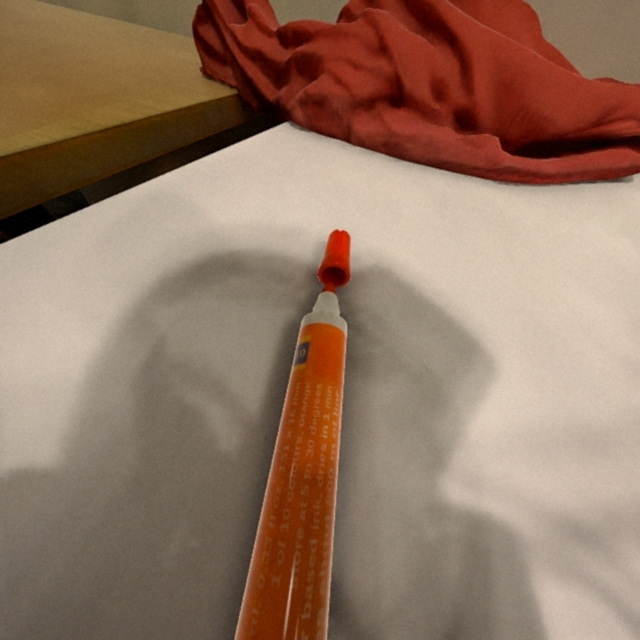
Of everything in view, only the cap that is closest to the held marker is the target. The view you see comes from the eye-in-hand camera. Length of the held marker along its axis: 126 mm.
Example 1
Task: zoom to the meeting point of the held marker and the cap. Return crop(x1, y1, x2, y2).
crop(250, 240, 360, 350)
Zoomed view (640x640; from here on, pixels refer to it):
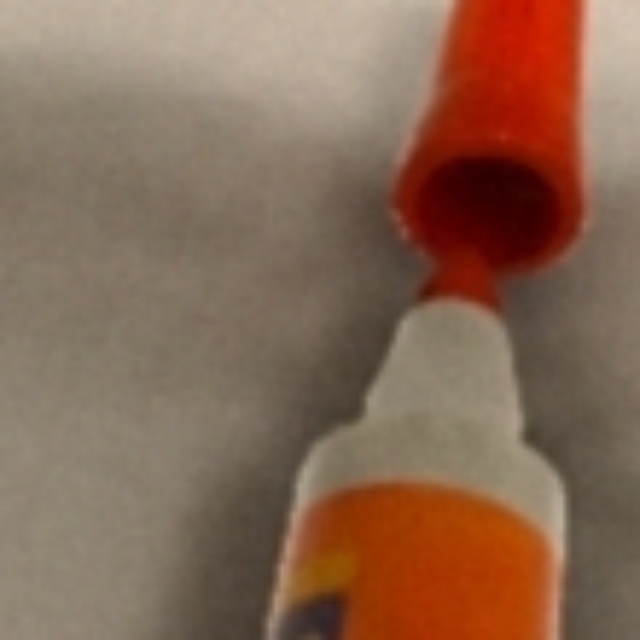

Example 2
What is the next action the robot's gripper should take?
It's lined up and straight, so slide it straight in.

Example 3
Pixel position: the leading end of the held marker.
(466, 248)

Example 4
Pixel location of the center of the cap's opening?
(488, 212)

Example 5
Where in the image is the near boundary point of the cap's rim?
(497, 156)

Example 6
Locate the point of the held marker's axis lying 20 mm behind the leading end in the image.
(436, 470)

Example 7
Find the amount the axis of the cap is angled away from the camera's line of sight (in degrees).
44

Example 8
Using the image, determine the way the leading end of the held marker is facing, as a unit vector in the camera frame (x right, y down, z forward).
[0.12, -0.80, 0.59]

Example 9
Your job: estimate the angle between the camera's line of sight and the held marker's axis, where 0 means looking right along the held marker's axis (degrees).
44

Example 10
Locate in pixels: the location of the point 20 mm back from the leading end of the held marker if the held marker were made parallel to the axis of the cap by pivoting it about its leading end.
(430, 475)

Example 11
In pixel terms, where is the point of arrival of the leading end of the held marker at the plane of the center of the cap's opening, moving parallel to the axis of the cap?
(475, 196)

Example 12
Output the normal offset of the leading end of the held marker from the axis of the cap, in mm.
1.9
